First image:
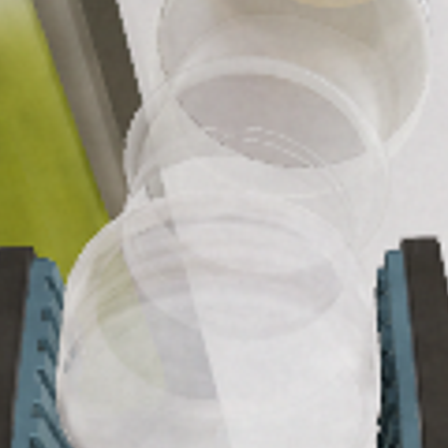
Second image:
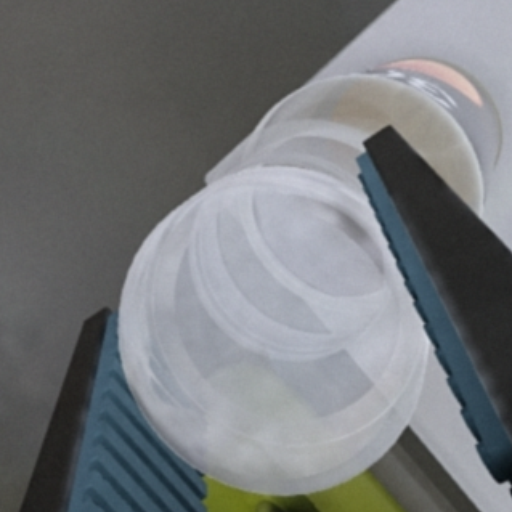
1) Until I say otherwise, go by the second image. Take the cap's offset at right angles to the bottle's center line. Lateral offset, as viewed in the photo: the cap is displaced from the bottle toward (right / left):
Right

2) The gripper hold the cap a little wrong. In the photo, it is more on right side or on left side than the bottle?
Right side

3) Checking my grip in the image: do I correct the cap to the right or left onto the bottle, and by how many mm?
Left, 2 mm

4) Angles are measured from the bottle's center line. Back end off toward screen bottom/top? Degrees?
Toward screen top, 7°

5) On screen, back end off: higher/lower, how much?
Higher, 7°

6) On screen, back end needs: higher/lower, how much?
Lower, 7°

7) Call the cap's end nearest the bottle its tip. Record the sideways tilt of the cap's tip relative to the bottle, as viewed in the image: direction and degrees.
Left, 8°

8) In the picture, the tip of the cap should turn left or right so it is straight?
right

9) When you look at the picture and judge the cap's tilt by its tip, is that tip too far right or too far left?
The tip is too far left.

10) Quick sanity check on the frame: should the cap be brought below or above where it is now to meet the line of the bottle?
Above
